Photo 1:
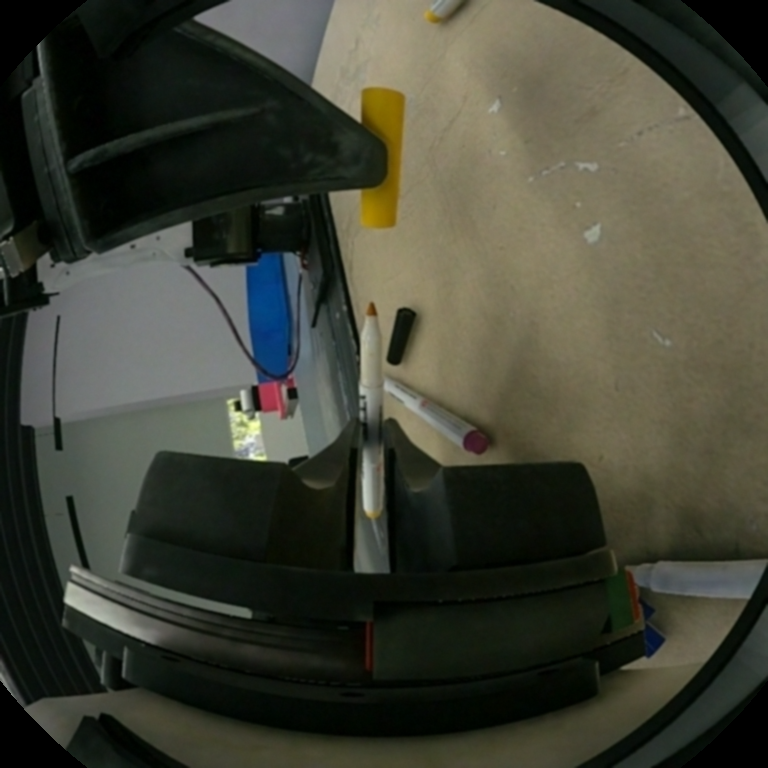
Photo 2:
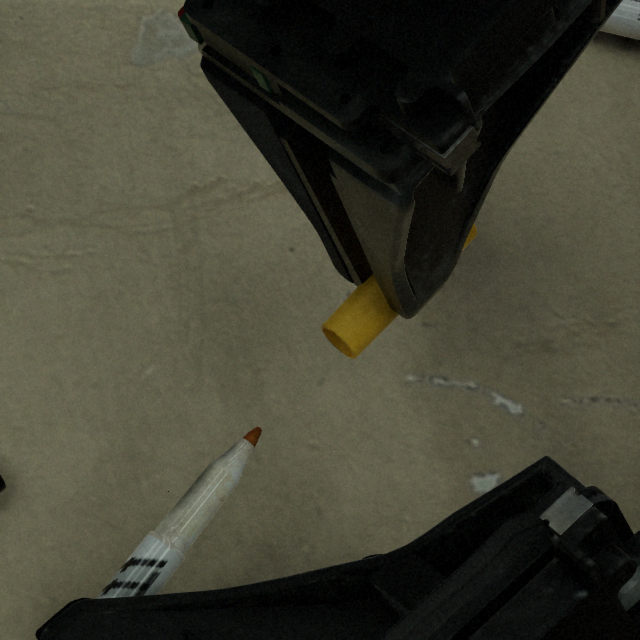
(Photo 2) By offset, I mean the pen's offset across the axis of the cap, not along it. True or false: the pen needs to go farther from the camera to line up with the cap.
True
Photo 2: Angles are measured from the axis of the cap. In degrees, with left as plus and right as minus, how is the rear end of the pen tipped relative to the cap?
-5°
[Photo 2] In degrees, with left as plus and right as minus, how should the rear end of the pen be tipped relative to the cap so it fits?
+5°
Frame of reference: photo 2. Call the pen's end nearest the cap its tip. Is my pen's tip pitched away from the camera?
Yes.
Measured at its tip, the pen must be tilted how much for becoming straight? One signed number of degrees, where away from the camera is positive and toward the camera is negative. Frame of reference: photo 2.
-3°
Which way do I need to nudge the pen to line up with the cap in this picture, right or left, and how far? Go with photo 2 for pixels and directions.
Left, 0.6 mm
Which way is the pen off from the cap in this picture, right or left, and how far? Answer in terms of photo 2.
Right, 0.6 mm
